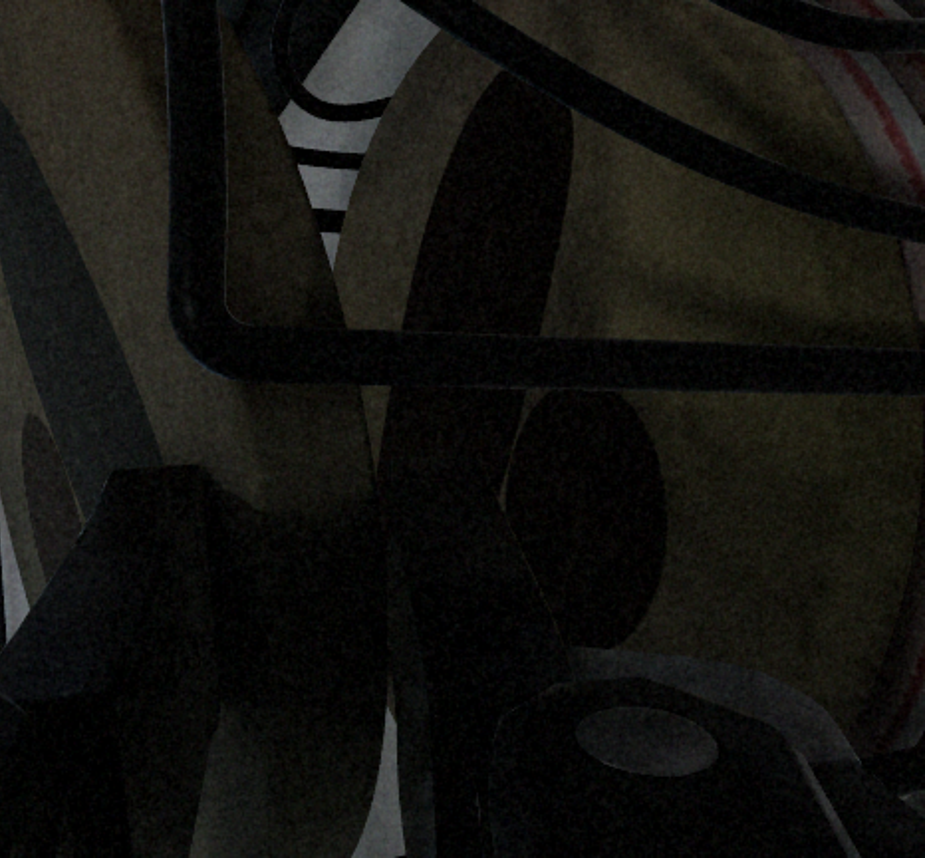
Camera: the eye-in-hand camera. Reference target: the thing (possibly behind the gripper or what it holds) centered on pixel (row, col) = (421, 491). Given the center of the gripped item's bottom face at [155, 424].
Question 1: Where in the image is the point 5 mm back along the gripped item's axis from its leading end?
[110, 433]
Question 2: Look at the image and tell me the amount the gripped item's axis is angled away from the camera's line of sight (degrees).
73°
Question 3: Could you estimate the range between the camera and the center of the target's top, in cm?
14.9 cm
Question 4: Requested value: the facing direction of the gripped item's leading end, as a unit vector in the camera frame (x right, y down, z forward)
[0.93, -0.19, 0.30]
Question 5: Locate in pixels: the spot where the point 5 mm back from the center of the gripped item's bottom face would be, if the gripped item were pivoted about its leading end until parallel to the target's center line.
[109, 425]
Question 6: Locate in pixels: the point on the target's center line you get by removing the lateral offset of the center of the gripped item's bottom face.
[155, 432]
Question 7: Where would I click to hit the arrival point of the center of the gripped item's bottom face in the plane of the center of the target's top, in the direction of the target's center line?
[491, 414]
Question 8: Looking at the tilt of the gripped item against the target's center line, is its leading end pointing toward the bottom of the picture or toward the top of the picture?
up
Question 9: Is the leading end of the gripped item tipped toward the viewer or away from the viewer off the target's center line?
away
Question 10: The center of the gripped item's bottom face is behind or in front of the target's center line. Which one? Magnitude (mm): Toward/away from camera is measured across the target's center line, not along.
0.0 mm
